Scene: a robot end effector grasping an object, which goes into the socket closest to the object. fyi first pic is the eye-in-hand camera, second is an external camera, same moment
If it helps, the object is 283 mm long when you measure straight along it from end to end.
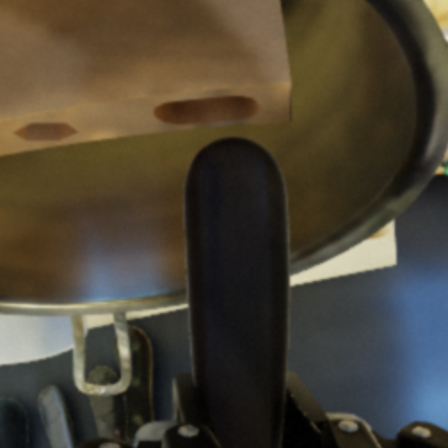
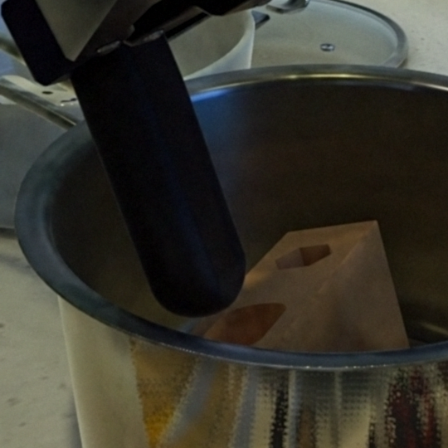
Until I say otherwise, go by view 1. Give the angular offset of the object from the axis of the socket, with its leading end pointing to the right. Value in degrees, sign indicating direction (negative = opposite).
0

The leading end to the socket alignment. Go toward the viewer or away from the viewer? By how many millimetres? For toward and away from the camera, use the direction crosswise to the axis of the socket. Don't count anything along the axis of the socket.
2.0 mm toward

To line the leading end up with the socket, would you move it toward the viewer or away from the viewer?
Toward

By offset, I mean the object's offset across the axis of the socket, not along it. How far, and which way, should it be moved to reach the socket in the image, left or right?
6.6 mm left

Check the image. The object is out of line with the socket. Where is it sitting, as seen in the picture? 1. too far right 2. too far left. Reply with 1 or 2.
1

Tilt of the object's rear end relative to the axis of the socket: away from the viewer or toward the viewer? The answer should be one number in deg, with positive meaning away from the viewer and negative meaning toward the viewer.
4

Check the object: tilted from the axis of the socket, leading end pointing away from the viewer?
No

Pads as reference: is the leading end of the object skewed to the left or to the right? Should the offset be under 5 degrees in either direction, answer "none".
none
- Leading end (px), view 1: [231, 137]
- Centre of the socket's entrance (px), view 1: [206, 110]
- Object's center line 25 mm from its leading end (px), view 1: [236, 222]
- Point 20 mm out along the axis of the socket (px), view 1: [211, 176]
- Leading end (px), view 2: [214, 312]
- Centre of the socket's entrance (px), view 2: [241, 327]
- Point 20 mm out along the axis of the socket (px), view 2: [220, 262]
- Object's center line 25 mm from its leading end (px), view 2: [181, 228]
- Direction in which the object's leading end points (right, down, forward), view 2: [0.29, 0.90, 0.34]
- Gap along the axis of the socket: 8.1 mm
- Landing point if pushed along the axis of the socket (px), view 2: [223, 338]
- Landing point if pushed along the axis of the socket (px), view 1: [229, 111]

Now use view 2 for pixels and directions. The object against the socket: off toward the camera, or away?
toward the camera

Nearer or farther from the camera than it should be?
nearer
